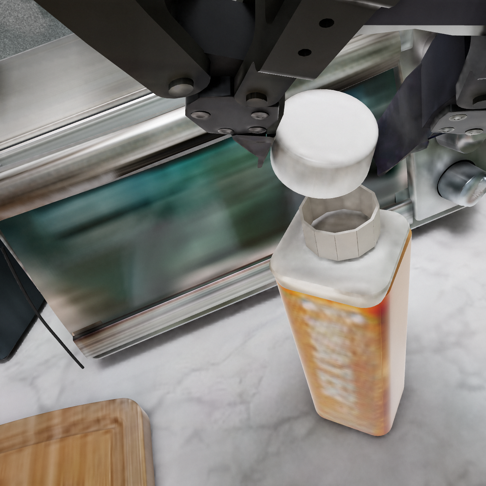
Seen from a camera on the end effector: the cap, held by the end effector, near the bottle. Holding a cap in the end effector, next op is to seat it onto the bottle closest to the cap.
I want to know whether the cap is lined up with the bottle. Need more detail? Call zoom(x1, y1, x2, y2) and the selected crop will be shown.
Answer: zoom(240, 70, 430, 260)
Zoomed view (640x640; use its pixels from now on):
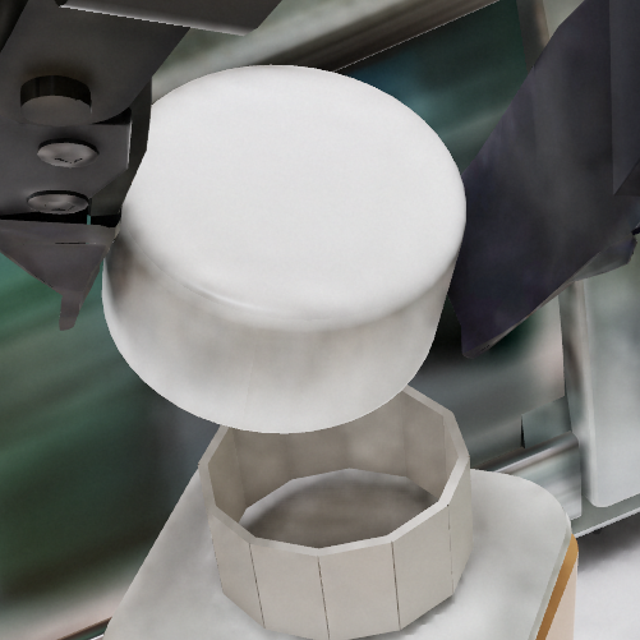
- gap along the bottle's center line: 27.4 mm

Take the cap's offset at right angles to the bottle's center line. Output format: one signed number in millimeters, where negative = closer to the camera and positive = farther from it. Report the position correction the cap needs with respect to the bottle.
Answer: -0.7

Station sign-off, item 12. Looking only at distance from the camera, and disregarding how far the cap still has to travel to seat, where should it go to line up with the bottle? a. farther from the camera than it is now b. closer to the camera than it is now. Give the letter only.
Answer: b
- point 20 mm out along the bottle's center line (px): (315, 346)
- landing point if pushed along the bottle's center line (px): (290, 464)
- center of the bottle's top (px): (330, 461)
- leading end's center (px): (266, 304)
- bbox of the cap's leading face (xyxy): [102, 183, 433, 438]
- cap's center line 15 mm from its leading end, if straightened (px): (251, 203)
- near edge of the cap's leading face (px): (273, 439)
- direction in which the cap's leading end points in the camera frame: [0.00, 0.51, 0.86]

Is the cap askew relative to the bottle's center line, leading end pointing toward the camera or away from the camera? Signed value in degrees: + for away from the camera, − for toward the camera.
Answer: 14

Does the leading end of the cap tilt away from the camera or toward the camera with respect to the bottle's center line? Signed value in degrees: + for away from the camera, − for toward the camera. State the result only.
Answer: 14
